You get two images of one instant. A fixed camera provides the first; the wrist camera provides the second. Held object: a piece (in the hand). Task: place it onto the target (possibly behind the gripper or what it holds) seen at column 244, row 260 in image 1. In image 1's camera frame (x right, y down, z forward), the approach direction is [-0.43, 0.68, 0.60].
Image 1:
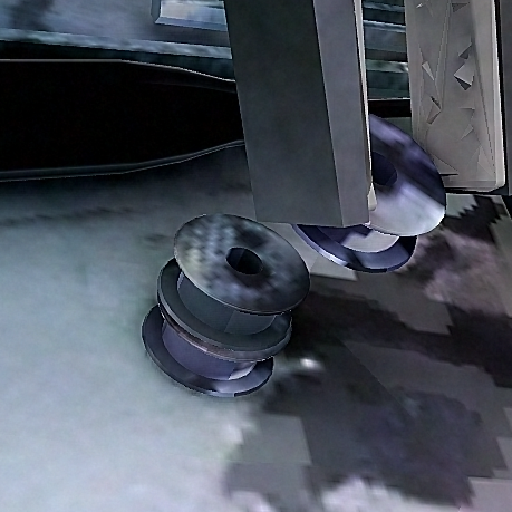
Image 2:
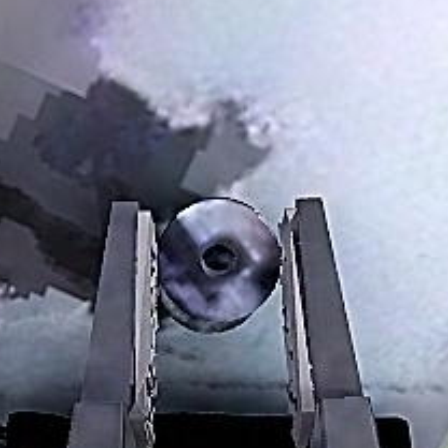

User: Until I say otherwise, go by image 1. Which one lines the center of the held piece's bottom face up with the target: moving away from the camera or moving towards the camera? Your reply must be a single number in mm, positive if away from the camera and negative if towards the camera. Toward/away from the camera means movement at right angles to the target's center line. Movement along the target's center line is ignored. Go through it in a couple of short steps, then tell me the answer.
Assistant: Image 1: leading end at (346, 210), target at (244, 260)
Image 2: leading end at (218, 255), target at (210, 287)
Let g be the gap along the axis, d the offset away from image 1's camera, and s the offset to the right in image 1
s ≈ 9.9 mm
In image 1 it looks 12.2 mm out along the axis: 0.79 g + 0.61 d - 0.02 s = 12.2
In image 2 it looks 1.5 mm across the axis (right is positive): -0.78 d - 0.63 s = 1.5
Solving: g = 23.4 mm, d = -9.9 mm
Final answer: +9.9
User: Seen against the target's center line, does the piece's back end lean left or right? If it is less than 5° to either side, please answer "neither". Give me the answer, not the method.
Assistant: Right
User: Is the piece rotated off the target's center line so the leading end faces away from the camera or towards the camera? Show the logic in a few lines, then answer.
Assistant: Leading end at (346, 210)
10 mm back along its center line: (381, 163)
If it were straight, that would be at (374, 154)
The difference has a component of 3.8 px towards the camera
At about 3.92 px/mm, that's 3.8 / 3.92 = 1.0 mm
Its back end leans asin(1.0 / 10) = 6° that way, so its leading end points away from the camera
Final answer: Away
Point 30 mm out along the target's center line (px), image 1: (316, 106)
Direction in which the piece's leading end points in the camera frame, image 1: [-0.52, 0.55, 0.65]
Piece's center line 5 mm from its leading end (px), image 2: (218, 258)
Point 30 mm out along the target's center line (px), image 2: (210, 338)
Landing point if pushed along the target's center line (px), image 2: (217, 224)
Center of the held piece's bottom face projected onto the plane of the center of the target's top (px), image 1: (286, 327)
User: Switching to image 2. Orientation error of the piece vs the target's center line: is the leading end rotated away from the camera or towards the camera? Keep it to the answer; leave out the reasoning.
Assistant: Away
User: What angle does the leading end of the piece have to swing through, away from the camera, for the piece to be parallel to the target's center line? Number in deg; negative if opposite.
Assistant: -9
